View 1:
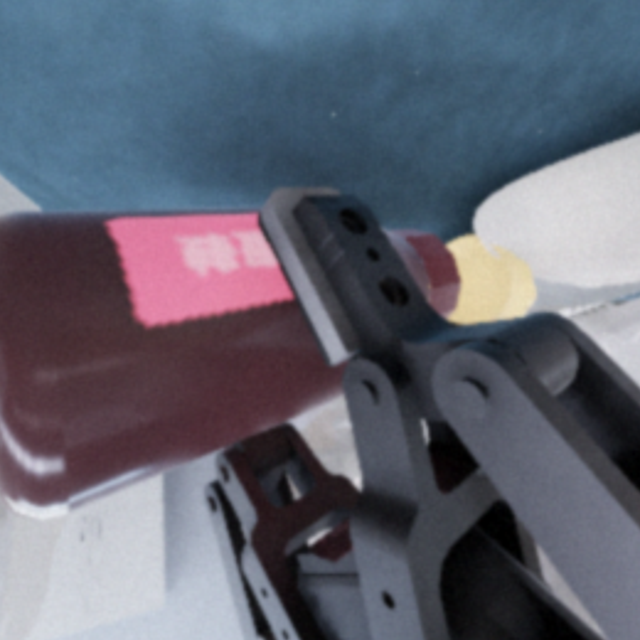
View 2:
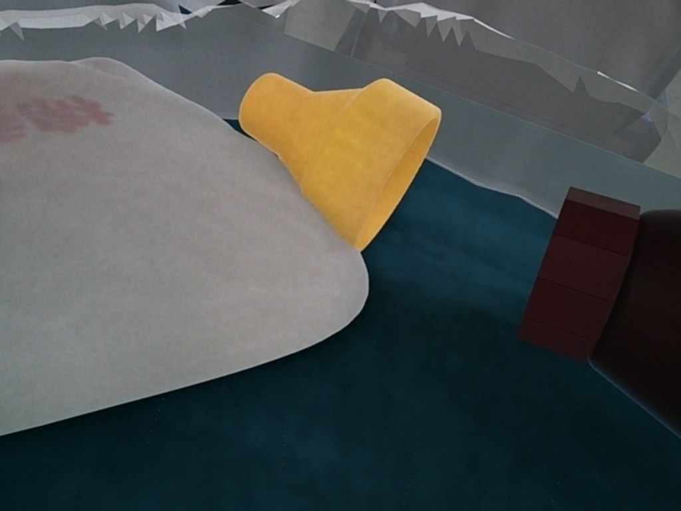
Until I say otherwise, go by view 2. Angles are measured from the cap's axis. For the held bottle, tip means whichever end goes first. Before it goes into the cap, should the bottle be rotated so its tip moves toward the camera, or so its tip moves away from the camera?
It should be rotated so its tip moves toward the camera.
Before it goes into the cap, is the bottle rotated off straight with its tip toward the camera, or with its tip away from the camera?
It's rotated with its tip away from the camera.
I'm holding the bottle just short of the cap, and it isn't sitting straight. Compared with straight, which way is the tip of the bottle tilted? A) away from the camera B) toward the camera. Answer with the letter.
A
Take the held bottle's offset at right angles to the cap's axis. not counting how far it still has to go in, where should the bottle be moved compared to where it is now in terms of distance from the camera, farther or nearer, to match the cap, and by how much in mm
farther, 8.3 mm
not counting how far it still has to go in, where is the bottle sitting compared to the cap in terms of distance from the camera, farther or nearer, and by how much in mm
nearer, 8.3 mm
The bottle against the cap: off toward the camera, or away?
toward the camera
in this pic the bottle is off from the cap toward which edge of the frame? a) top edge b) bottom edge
a
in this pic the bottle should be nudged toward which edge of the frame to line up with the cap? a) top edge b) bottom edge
b
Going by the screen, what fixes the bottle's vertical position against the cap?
Bring it lower
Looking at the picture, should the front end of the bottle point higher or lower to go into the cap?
higher
